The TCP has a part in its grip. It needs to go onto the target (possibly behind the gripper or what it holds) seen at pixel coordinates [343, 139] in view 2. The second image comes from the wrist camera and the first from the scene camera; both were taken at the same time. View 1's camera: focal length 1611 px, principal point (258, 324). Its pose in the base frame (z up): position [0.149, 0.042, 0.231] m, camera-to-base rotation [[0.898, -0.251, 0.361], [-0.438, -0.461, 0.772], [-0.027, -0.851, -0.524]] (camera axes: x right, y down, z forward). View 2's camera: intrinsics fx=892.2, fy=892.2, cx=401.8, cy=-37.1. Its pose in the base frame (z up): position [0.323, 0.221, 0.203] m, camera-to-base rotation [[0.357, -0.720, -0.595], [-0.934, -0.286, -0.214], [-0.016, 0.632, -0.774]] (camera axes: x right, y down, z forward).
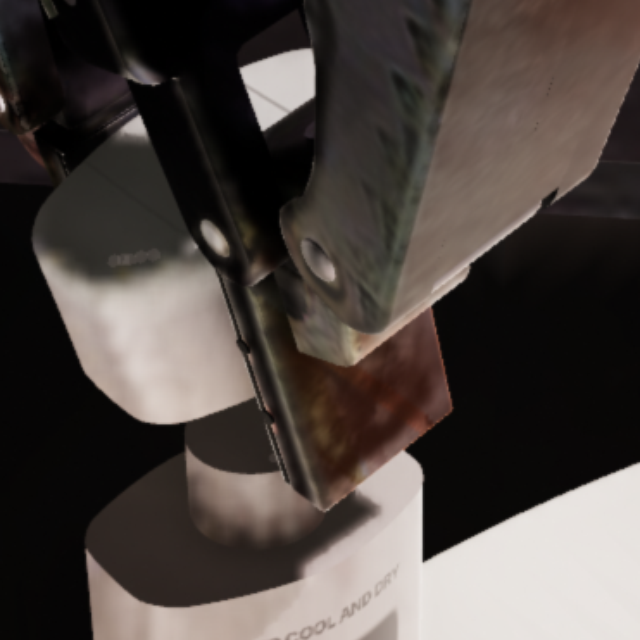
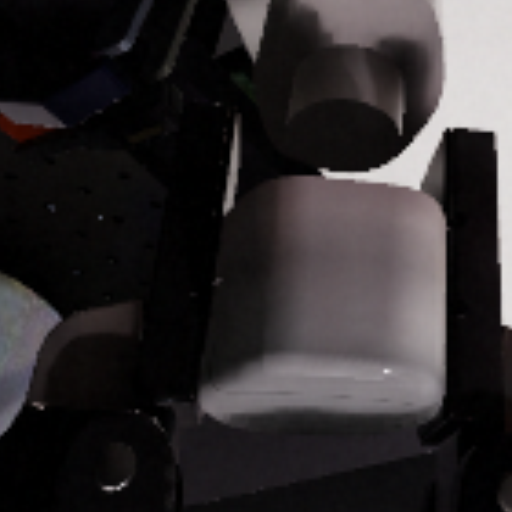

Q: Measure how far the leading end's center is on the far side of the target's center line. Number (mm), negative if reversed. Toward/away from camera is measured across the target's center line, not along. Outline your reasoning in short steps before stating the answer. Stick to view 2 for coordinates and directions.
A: View 2: leading end at (331, 239), target at (343, 139)
View 1: leading end at (259, 293), target at (255, 430)
Let g be the gap along the axis, d the offset away from view 2's camera, and s the offset to the right in view 2
s ≈ -0.5 mm
In view 2 it looks 13.5 mm out along the axis: 0.77 g + 0.64 d = 13.5
In view 1 it looks 16.4 mm out along the axis: 0.82 g - 0.37 d - 0.44 s = 16.4
Solving: g = 19.0 mm, d = -1.7 mm
So: -1.7
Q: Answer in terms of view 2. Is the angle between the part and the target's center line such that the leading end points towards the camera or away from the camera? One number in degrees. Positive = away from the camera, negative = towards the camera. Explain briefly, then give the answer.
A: If it were straight, the part would be seen about 57° from end-on
It's seen about 72° from end-on
Its tail end leans 72 - 57 = 15° away from the camera, so its leading end points towards the camera
So: -15
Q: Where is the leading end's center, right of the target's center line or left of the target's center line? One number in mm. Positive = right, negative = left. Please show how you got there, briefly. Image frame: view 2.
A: Leading end at (331, 239), target at (343, 139)
Gap along the axis ≈ 19.0 mm
Pushed straight on, it lands at (341, 131)
Its miss has a component of 3.1 px left
Scale that way ≈ 6.51 px/mm
Offset = 3.1 / 6.51 = 0.5 mm
So: -0.5
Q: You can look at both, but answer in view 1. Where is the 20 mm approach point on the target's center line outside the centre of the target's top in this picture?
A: (250, 293)
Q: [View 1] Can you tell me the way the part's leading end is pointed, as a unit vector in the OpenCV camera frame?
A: [0.22, 0.72, 0.66]
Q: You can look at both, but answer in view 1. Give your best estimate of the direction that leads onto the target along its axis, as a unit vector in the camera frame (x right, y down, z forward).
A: [0.03, 0.85, 0.52]
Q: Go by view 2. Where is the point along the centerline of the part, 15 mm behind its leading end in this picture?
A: (322, 357)
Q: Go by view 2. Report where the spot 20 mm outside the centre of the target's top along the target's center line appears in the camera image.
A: (334, 253)
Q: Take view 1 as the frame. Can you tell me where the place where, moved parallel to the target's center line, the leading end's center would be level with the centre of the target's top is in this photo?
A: (263, 423)
